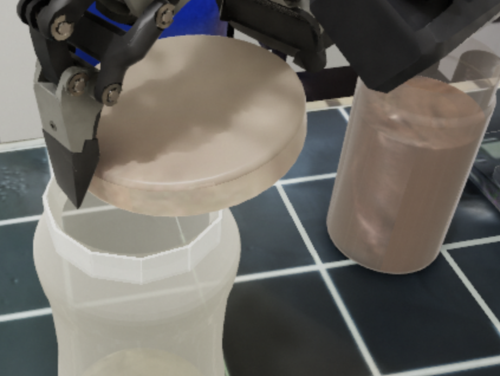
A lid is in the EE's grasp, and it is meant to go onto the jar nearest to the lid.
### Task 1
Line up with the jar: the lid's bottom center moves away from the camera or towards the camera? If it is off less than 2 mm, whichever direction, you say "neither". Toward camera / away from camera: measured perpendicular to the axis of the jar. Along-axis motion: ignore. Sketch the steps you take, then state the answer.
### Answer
Bottom at [183, 130], jar at [134, 190]
Gap along the axis ≈ 12.3 mm
Pushed straight on, it lands at [182, 152]
Its miss has a component of 38.6 px away from the camera
Scale that way ≈ 1.48 px/mm
Offset = 38.6 / 1.48 = 26.1 mm
Answer: towards
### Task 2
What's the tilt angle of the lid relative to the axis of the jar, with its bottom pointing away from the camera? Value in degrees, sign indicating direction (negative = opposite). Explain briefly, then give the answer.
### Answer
If it were straight, the lid would be seen about 53° from end-on
It's seen about 50° from end-on
Its rear end leans 53 - 50 = 3° towards the camera, so its bottom points away from the camera
Answer: 3
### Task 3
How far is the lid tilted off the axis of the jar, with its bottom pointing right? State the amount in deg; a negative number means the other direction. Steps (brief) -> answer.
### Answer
Bottom at [183, 130]
10 mm back along its center line: [180, 113]
If it were straight, that would be at [183, 112]
The difference has a component of 2.9 px left
At about 2.29 px/mm, that's 2.9 / 2.29 = 1.3 mm
Its rear end leans asin(1.3 / 10) = 7° that way, so its bottom points right
Answer: 7
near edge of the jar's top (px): [131, 260]
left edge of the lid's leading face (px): [67, 142]
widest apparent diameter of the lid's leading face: 239 px
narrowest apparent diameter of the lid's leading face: 154 px
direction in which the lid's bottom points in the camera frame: [0.16, 0.77, 0.62]
